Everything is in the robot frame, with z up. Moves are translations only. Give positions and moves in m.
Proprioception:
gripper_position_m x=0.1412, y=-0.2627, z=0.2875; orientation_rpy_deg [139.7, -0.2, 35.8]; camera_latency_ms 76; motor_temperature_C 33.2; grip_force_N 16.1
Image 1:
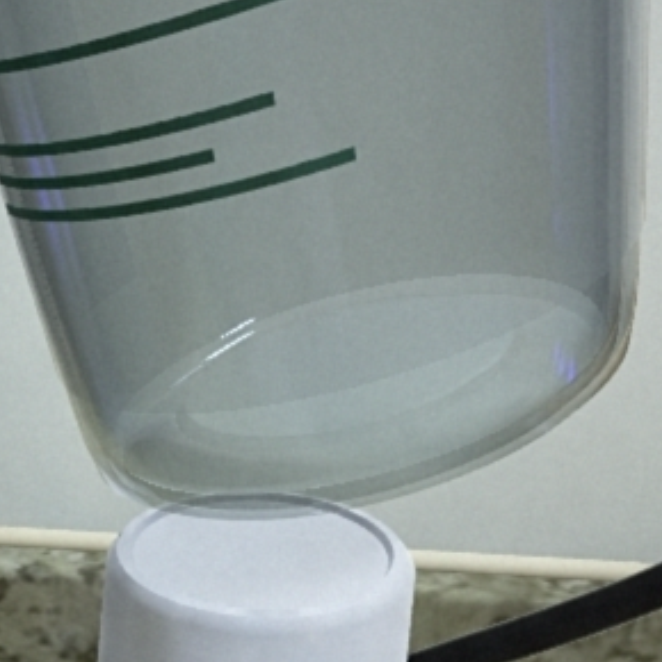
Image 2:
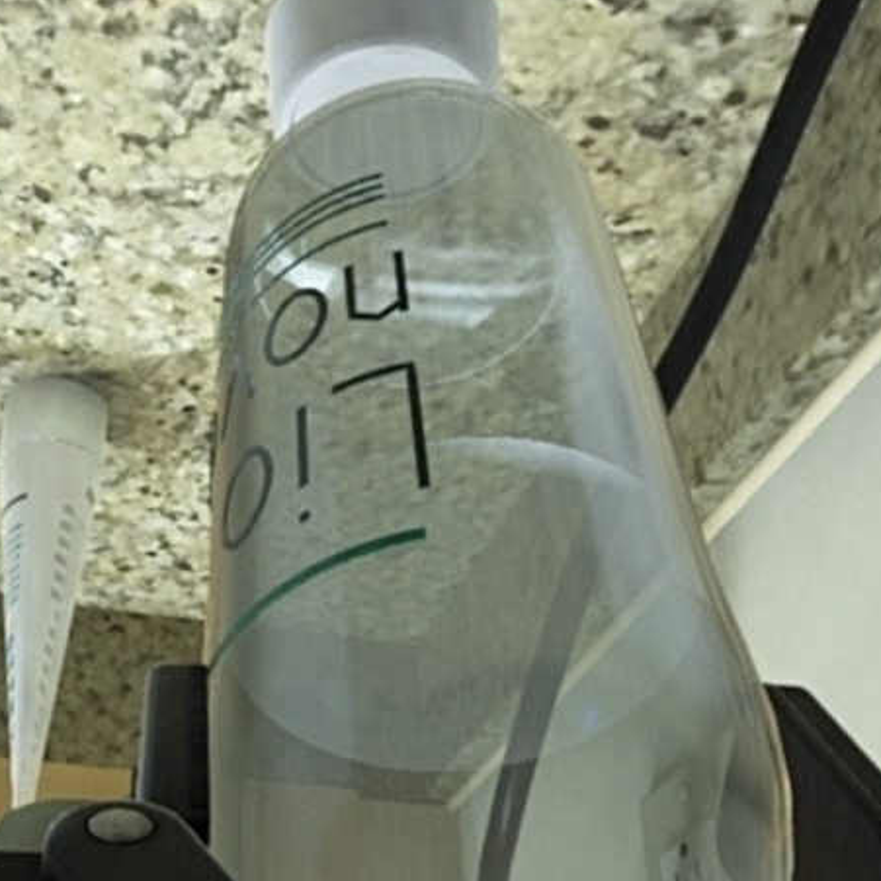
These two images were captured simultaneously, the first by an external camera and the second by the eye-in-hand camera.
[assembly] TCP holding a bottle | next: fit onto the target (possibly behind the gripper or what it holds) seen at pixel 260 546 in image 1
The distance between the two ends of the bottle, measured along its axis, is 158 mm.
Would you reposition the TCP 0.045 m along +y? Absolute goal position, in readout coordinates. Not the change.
x=0.1412, y=-0.2177, z=0.2875

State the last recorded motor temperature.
33.2 C

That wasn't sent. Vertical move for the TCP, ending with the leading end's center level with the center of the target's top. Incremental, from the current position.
x=0.0000, y=0.0000, z=-0.0144
